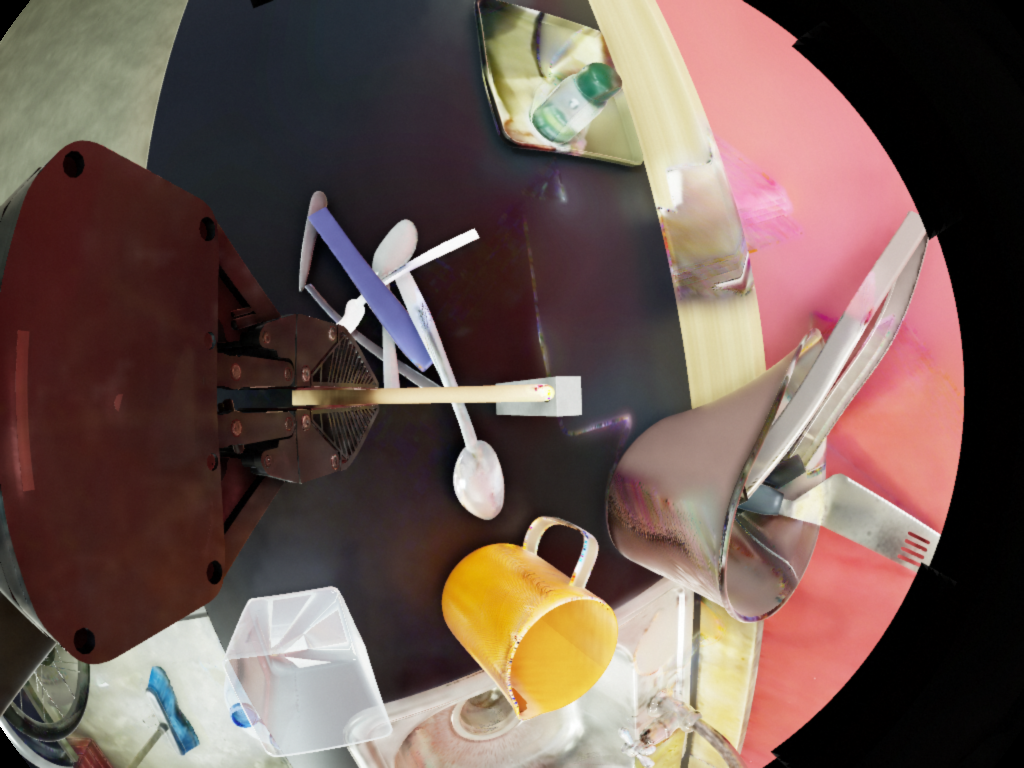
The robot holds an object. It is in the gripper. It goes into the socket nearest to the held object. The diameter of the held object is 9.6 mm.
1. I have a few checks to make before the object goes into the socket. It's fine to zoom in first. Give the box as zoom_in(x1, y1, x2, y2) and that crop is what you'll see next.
zoom_in(480, 340, 590, 450)
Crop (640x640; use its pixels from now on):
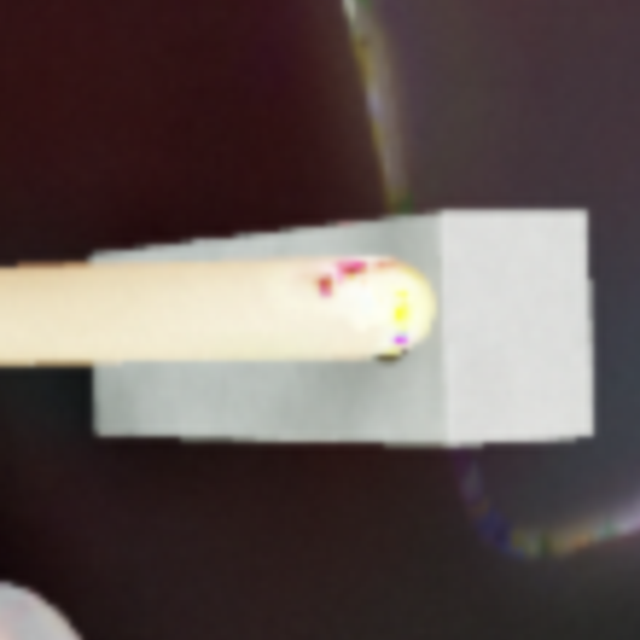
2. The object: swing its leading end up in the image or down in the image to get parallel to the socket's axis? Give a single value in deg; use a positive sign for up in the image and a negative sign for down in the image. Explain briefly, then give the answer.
Leading end at (427, 305)
30 mm back along its center line: (139, 312)
If it were straight, that would be at (147, 311)
The difference has a component of 0.8 px down in the image
At about 11.08 px/mm, that's 0.8 / 11.08 = 0.1 mm
Its tail end leans asin(0.1 / 30) = 0° that way
=> 0
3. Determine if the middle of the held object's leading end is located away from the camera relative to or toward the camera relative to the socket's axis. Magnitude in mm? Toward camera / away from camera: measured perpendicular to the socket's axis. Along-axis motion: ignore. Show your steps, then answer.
Leading end at (427, 305), socket at (387, 309)
Gap along the axis ≈ 0.2 mm
Pushed straight in, it lands at (429, 305)
Its miss has a component of 41.8 px toward the camera
Scale that way ≈ 5.54 px/mm
Offset = 41.8 / 5.54 = 7.5 mm
=> Toward, 7.5 mm
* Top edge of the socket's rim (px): (386, 254)
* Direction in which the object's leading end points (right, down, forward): [0.91, -0.01, 0.41]
